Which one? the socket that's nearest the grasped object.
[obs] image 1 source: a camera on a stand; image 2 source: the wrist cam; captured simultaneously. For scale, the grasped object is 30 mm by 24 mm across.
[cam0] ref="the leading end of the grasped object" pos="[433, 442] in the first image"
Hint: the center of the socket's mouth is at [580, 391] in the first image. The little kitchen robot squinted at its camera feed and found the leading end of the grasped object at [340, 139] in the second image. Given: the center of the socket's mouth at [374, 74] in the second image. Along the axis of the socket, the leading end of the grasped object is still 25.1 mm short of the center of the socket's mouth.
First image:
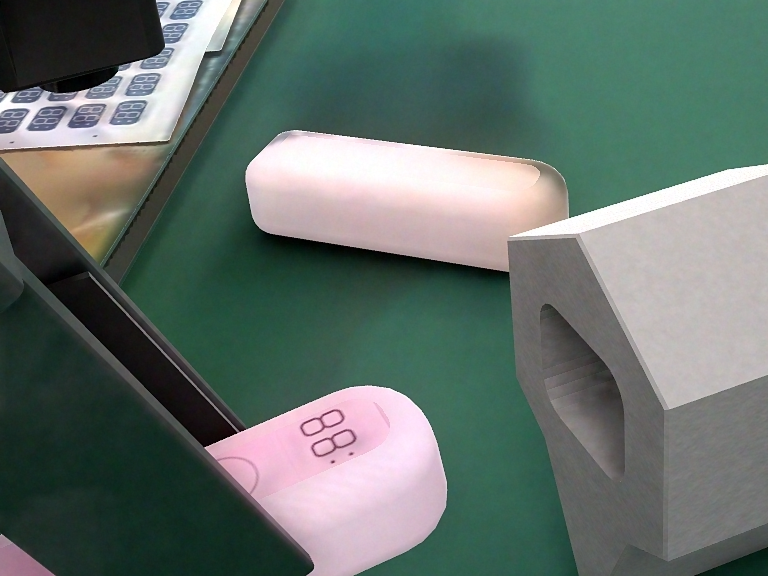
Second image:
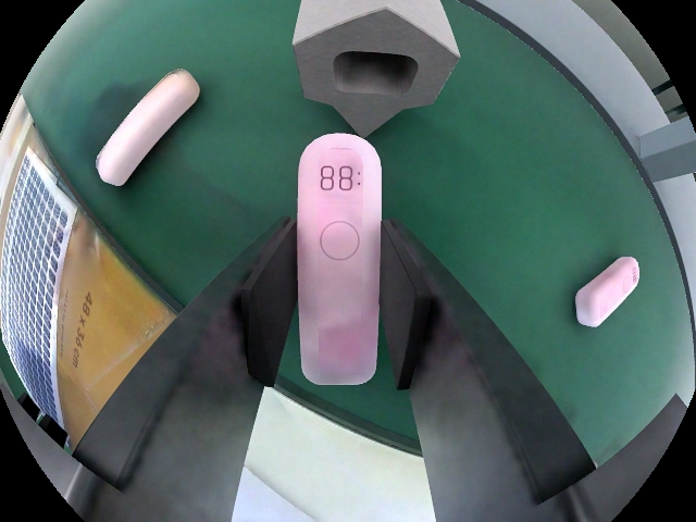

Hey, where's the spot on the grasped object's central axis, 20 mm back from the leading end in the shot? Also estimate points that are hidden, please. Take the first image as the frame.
[337, 485]
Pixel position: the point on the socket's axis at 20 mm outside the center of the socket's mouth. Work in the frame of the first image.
[481, 425]
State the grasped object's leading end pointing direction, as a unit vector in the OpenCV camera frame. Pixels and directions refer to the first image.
[0.91, -0.38, 0.18]
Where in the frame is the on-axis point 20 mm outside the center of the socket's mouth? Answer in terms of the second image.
[376, 114]
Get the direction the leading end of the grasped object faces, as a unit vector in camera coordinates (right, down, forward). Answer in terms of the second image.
[0.01, -0.99, -0.11]
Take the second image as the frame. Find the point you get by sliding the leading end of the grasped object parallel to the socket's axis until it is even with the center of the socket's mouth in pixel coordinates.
[341, 90]
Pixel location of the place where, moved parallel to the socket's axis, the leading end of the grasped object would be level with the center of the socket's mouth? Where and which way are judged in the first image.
[551, 402]
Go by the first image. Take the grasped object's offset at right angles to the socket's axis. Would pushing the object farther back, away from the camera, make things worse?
Yes
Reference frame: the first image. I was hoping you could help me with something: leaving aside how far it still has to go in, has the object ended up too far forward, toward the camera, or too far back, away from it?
back
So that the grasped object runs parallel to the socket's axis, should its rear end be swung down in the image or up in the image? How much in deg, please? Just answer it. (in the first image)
4.7° up
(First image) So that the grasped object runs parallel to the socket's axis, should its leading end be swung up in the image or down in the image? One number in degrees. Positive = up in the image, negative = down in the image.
-4.7
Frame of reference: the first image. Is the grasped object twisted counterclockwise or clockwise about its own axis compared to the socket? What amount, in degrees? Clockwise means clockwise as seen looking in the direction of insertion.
1.9° clockwise
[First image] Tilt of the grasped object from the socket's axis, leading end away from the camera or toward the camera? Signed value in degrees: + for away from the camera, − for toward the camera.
-4.4
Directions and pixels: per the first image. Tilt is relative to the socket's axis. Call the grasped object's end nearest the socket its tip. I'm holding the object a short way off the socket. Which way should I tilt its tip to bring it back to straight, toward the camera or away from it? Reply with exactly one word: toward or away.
away
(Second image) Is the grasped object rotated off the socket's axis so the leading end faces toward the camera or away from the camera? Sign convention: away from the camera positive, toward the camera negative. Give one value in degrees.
-6.4
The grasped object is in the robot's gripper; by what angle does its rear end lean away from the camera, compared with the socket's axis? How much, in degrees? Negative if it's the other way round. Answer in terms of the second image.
6.4
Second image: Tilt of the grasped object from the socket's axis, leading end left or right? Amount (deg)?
0.5° right
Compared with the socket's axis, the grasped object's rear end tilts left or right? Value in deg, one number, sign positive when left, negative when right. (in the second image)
0.5
